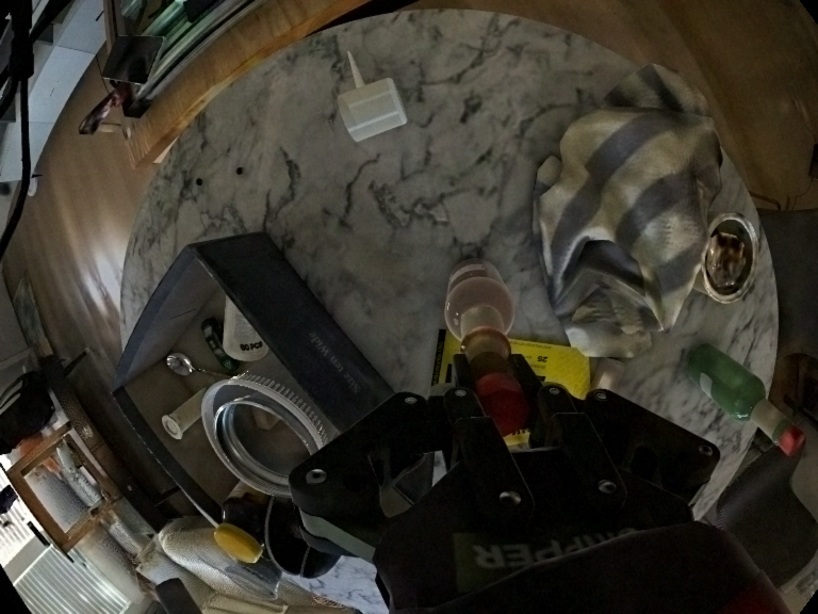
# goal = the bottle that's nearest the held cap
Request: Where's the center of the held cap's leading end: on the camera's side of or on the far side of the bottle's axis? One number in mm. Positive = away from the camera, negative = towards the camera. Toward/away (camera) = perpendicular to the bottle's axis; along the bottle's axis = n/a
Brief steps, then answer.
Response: Leading end at (495, 396), bottle at (487, 369)
Gap along the axis ≈ 8.9 mm
Pushed straight on, it lands at (494, 386)
Its miss has a component of 17.4 px away from the camera
Scale that way ≈ 1.91 px/mm
Offset = 17.4 / 1.91 = 9.1 mm
Final answer: +9.1
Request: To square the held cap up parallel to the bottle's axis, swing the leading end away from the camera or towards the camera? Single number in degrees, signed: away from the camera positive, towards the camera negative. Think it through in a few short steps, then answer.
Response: If it were straight, the held cap would be seen about 32° from end-on
It's seen about 32° from end-on
Its rear end leans 32 - 32 = 0°
Final answer: 0
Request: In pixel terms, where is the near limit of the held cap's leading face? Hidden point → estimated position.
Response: (492, 372)
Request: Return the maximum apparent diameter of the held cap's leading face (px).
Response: 54 px
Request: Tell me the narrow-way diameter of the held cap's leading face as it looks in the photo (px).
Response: 45 px
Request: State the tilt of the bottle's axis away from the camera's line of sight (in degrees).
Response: 27°
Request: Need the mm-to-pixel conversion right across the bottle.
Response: 2.2
